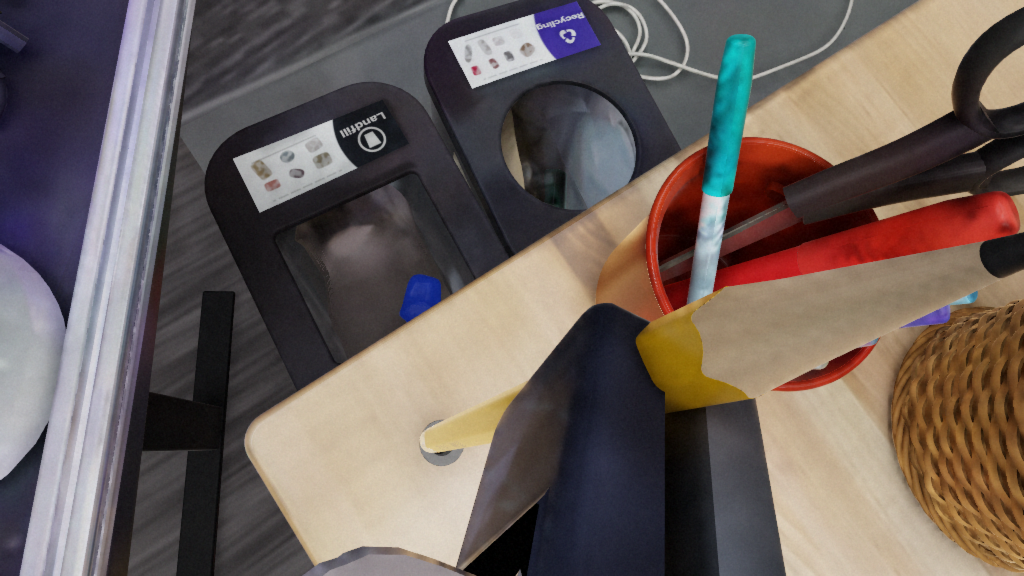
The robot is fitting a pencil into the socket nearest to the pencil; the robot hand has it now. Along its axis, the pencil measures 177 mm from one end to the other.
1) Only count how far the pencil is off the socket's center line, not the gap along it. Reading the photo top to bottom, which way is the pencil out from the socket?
Toward the top
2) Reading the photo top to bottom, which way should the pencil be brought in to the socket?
Toward the bottom
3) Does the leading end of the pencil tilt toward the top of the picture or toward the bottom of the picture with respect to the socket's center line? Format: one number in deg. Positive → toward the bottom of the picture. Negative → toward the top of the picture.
3
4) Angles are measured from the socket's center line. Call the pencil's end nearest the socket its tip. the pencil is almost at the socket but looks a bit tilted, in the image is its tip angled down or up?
its tip is angled down.
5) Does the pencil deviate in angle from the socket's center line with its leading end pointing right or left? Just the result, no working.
left
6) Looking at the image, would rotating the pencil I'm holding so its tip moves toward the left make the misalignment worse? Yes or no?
Yes
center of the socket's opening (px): (442, 442)
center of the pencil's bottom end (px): (431, 440)
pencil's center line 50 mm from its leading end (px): (461, 430)
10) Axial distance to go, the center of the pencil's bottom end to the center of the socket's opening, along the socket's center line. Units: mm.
Can't tell exactly from nearly end-on: about 14 to 38 mm. A side view would help.
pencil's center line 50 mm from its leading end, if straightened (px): (436, 441)
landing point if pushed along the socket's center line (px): (429, 439)
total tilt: 7°
